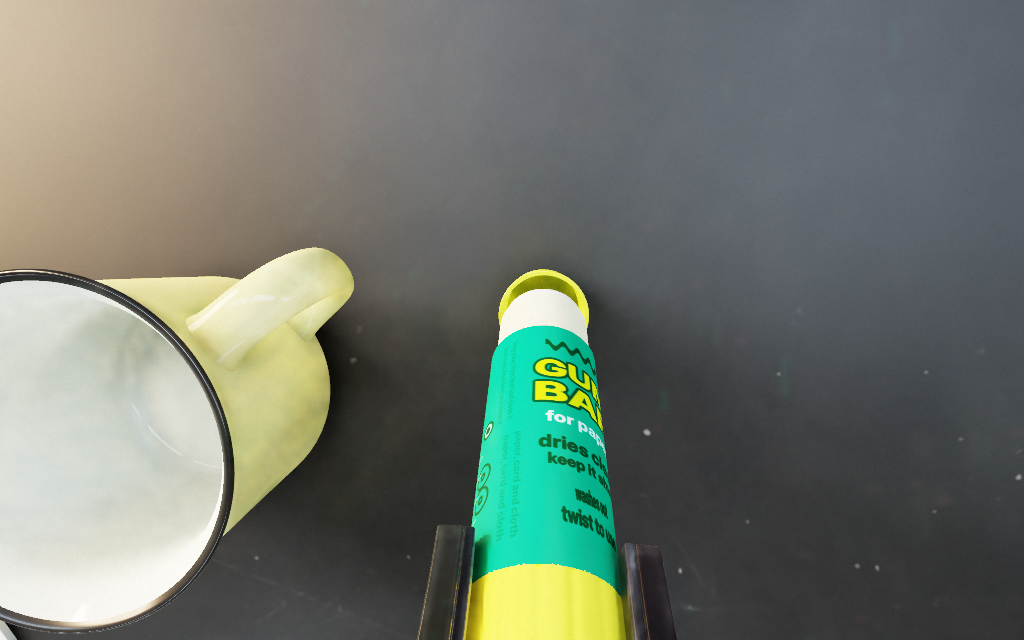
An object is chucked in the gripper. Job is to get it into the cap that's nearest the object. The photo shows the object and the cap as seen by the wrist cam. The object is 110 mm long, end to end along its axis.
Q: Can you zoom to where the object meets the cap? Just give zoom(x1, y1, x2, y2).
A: zoom(270, 20, 860, 610)
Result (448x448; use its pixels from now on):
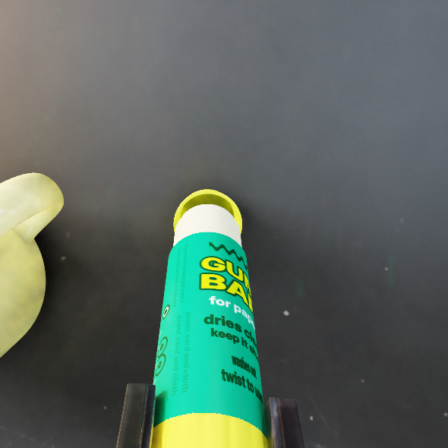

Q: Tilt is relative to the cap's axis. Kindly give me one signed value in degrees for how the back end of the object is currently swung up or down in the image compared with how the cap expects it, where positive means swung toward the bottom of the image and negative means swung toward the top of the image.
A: +28.0°

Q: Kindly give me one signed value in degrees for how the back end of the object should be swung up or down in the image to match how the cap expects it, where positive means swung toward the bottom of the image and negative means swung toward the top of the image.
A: -28.0°

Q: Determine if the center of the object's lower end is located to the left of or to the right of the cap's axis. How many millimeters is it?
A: left, 0.2 mm
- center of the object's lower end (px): (207, 228)
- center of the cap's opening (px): (207, 224)
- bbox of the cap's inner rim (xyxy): [177, 193, 238, 255]
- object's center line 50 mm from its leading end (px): (207, 315)
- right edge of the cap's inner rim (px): (238, 224)
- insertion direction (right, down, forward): [0.05, -0.11, 0.99]
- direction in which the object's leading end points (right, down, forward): [0.05, -0.57, 0.82]

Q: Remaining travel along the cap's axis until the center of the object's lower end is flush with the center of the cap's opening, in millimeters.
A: Hard to tell from nearly end-on: roughly 0 to 13 mm. A look from the side would settle it.
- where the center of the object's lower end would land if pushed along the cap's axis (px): (207, 225)
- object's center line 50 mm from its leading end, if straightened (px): (208, 247)
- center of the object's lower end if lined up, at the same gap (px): (207, 227)
